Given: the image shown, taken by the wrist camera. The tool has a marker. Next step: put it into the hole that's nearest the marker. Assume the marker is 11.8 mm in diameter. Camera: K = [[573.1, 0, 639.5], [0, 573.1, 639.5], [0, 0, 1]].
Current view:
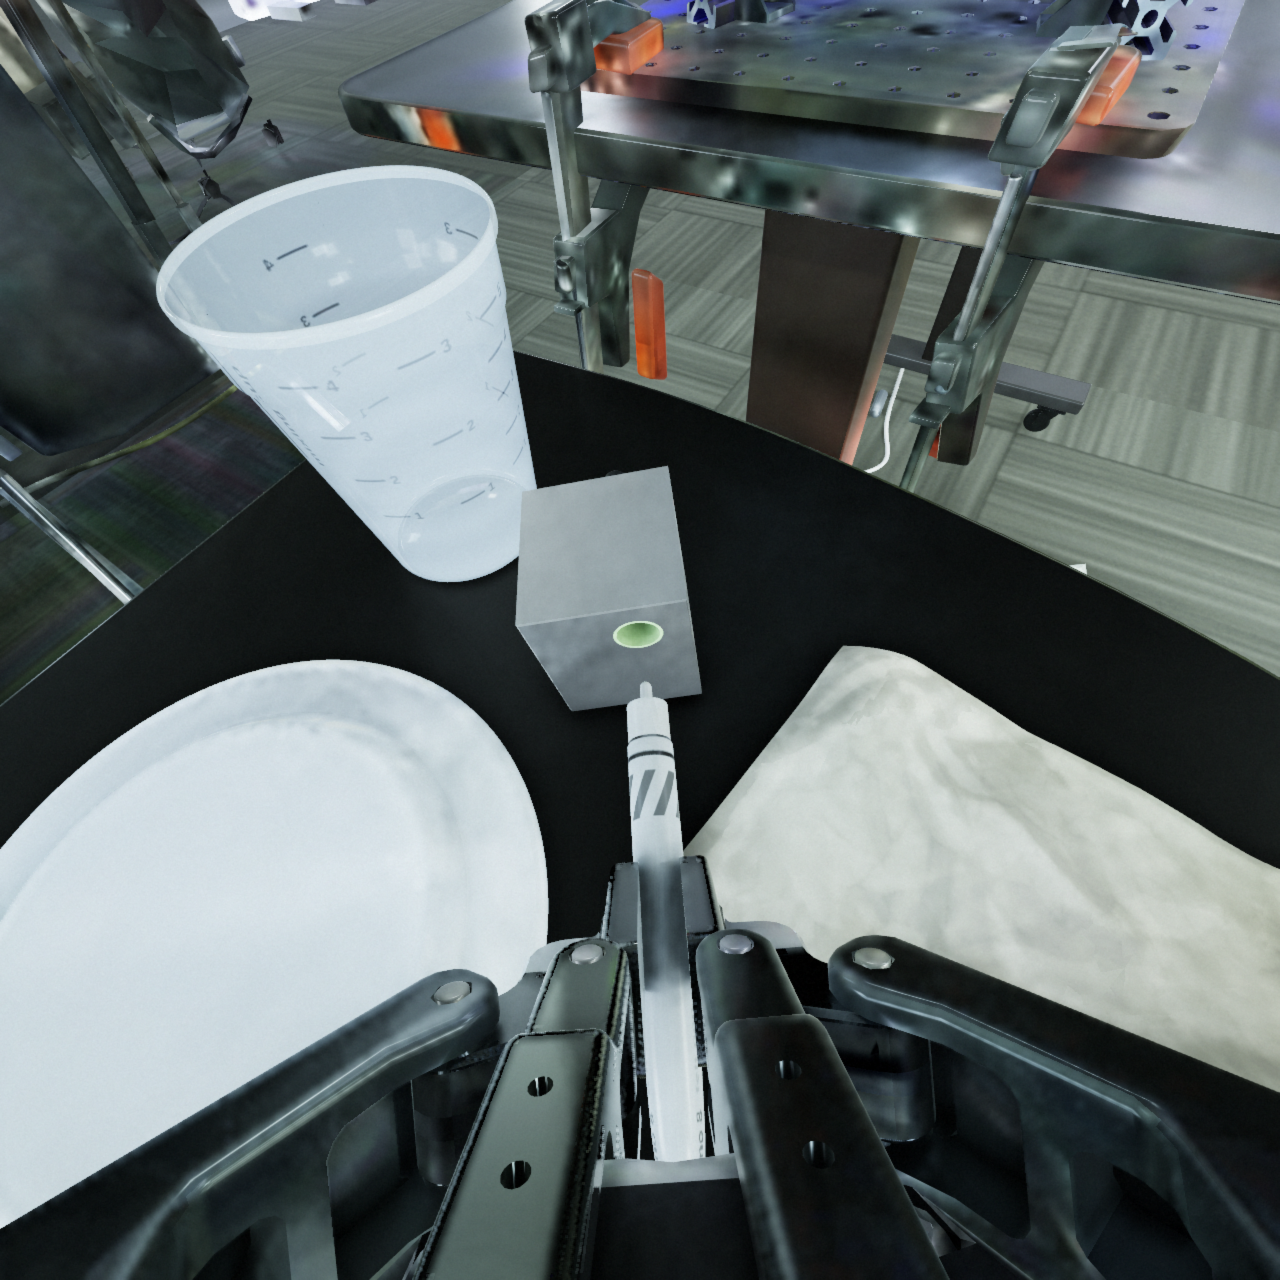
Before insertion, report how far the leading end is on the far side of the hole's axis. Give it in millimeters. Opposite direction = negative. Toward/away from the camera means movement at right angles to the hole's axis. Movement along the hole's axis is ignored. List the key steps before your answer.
Leading end at [645, 682], hole at [638, 634]
Gap along the axis ≈ 13.9 mm
Pushed straight in, it lands at [641, 639]
Its miss has a component of 5.1 px to the far side
Scale that way ≈ 1.84 px/mm
Offset = 5.1 / 1.84 = 2.8 mm
Final answer: 2.8
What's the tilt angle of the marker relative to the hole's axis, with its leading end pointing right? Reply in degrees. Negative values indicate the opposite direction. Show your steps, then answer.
Leading end at [645, 682]
50 mm back along its center line: [659, 874]
If it were straight, that would be at [662, 874]
The difference has a component of 2.7 px left
At about 4.34 px/mm, that's 2.7 / 4.34 = 0.6 mm
Its back end leans asin(0.6 / 50) = 1° that way, so its leading end points right
Final answer: 1
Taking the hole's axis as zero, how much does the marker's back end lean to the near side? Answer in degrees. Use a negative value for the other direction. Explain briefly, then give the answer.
If it were straight, the marker would be seen about 63° from end-on
It's seen about 62° from end-on
Its back end leans 63 - 62 = 1° to the near side, so its leading end points to the far side
Final answer: 1
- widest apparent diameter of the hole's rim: 44 px
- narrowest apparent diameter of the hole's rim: 23 px
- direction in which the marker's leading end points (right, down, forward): [-0.06, -0.84, 0.54]
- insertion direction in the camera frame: [-0.07, -0.85, 0.52]
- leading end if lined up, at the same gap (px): [641, 677]
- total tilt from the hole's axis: 1°
